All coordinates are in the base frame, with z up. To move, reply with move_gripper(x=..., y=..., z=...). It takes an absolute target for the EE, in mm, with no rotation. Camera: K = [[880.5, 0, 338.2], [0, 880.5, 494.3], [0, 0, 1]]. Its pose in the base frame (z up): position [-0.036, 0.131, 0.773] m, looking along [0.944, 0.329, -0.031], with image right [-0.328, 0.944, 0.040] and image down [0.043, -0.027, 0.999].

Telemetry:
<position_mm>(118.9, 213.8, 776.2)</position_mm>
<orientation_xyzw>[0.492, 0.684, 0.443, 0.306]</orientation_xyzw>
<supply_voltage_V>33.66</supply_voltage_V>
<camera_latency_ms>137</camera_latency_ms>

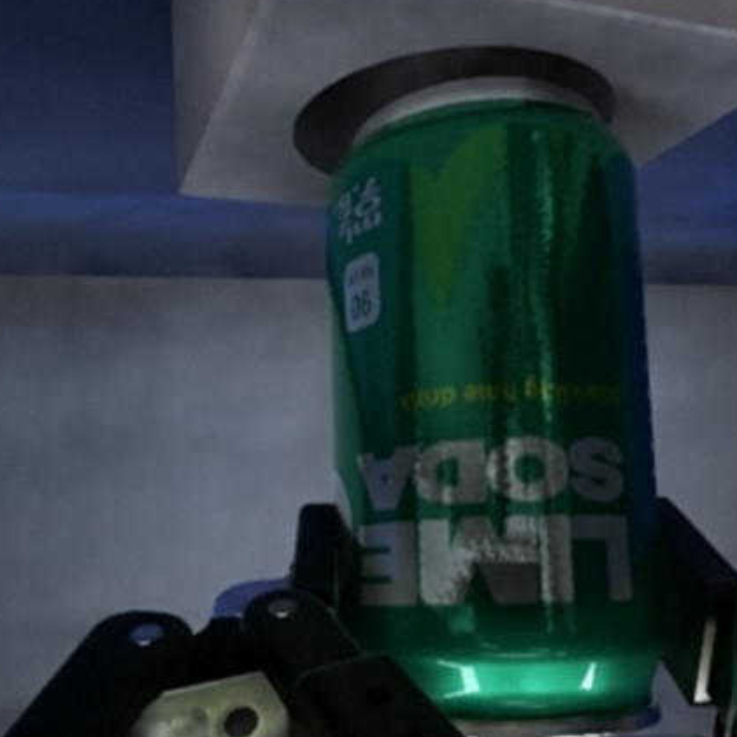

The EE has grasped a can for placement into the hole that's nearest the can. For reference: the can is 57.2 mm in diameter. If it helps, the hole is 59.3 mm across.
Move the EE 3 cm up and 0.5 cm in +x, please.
move_gripper(x=123.9, y=213.8, z=806.2)
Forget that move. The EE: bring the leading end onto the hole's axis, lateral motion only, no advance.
move_gripper(x=117.9, y=208.5, z=776.2)
